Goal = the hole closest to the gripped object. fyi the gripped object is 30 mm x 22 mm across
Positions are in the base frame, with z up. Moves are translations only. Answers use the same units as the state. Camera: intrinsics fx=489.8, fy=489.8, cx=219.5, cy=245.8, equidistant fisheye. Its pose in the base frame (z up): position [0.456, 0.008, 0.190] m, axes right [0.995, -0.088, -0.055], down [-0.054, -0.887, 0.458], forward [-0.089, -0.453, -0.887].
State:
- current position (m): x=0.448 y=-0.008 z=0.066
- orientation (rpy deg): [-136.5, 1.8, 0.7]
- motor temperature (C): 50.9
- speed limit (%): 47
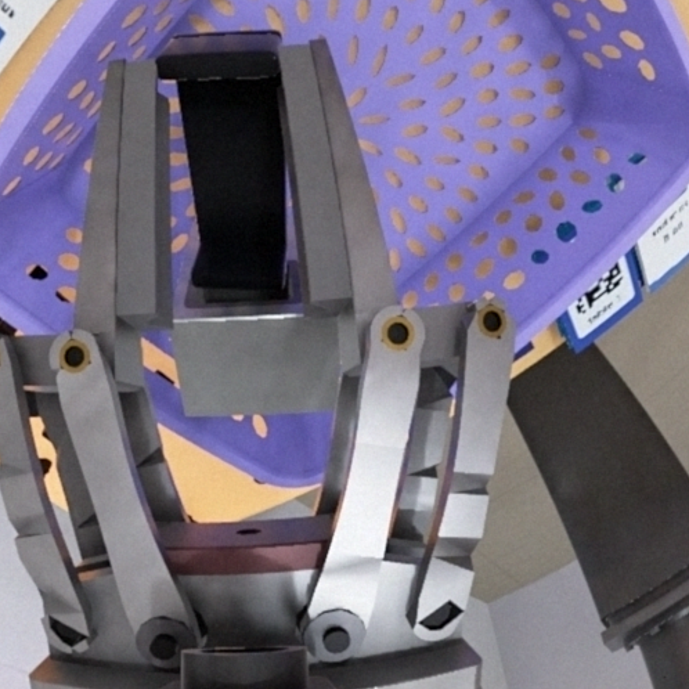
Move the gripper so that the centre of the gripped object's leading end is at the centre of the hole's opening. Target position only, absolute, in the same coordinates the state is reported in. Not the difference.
x=0.449 y=-0.011 z=0.071

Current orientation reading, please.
[-136.5, 1.8, 0.7]
